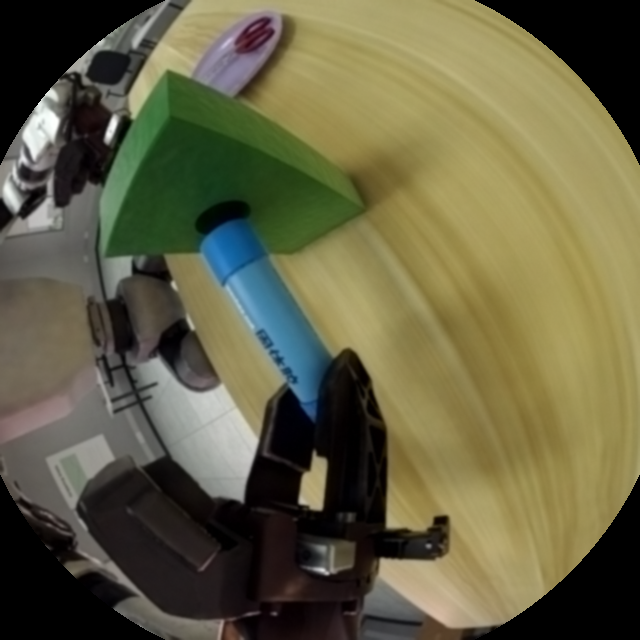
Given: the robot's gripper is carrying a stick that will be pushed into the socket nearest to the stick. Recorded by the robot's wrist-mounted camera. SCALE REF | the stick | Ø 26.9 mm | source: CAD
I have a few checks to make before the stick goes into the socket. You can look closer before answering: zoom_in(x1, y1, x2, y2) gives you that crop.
zoom_in(90, 100, 420, 430)
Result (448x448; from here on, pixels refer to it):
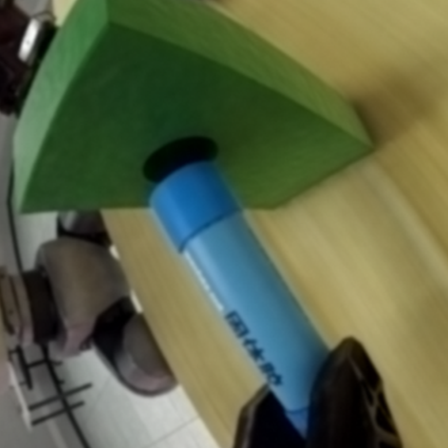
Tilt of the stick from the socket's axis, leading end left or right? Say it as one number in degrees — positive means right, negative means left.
-12
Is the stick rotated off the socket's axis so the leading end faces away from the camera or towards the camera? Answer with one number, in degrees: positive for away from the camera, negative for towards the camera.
-3
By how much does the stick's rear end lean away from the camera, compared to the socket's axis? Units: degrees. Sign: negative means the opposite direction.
3
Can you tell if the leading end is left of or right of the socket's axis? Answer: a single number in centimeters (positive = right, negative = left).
-0.19
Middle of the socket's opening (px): [180, 161]
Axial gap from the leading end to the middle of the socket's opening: 0.75 cm
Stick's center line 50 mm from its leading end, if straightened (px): [230, 320]
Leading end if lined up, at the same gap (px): [186, 179]
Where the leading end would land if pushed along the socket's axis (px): [177, 167]
